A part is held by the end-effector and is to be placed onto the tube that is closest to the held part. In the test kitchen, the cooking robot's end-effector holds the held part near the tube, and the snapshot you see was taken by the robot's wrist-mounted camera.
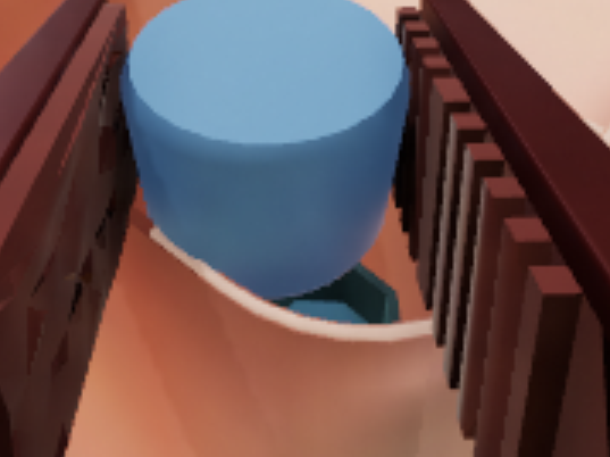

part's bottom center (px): x=267, y=204
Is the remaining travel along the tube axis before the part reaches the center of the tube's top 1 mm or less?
no
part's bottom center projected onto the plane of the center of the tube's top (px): x=267, y=318
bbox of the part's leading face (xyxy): [152, 128, 382, 305]
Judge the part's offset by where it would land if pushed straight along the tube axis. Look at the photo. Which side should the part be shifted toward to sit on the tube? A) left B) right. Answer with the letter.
B
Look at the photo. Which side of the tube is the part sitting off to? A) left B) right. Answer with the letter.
A
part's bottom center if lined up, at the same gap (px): x=331, y=202
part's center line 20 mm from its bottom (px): x=266, y=59
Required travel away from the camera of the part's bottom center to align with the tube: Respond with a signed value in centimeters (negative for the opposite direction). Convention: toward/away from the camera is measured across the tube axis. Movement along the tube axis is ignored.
0.07
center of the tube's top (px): x=323, y=316
